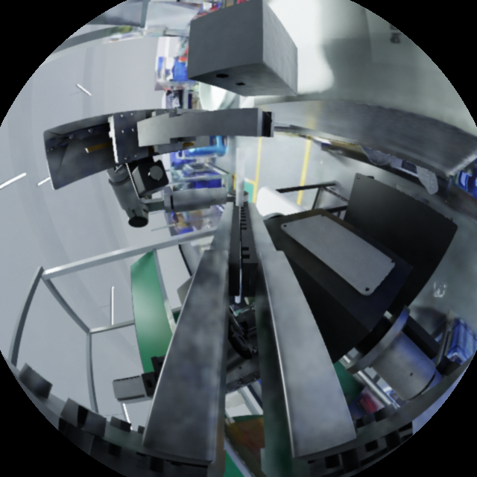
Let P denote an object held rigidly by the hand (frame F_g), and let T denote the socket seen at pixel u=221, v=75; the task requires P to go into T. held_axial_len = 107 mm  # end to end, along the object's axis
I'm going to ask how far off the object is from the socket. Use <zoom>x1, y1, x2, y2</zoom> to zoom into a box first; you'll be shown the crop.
<zoom>170, 50, 360, 240</zoom>
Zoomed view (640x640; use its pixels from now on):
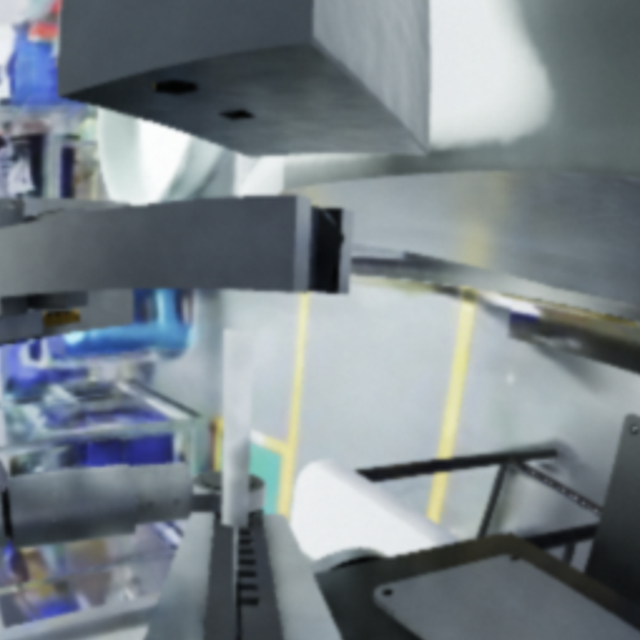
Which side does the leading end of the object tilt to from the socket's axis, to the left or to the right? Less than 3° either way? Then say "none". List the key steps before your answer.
Leading end at (238, 329)
30 mm back along its center line: (234, 531)
If it were straight, that would be at (234, 534)
The difference has a component of 1.2 px to the right
At about 6.69 px/mm, that's 1.2 / 6.69 = 0.2 mm
Its tail end leans asin(0.2 / 30) = 0° that way
=> none
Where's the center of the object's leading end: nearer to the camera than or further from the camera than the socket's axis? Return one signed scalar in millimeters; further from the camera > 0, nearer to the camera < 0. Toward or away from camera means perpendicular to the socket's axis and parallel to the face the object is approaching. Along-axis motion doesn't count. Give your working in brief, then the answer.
Leading end at (238, 329), socket at (174, 87)
Gap along the axis ≈ 34.8 mm
Pushed straight in, it lands at (244, 86)
Its miss has a component of 1.9 px nearer to the camera
Scale that way ≈ 2.28 px/mm
Offset = 1.9 / 2.28 = 0.8 mm
=> -0.8
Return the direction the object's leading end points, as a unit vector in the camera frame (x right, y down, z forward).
[0.01, -0.83, -0.56]
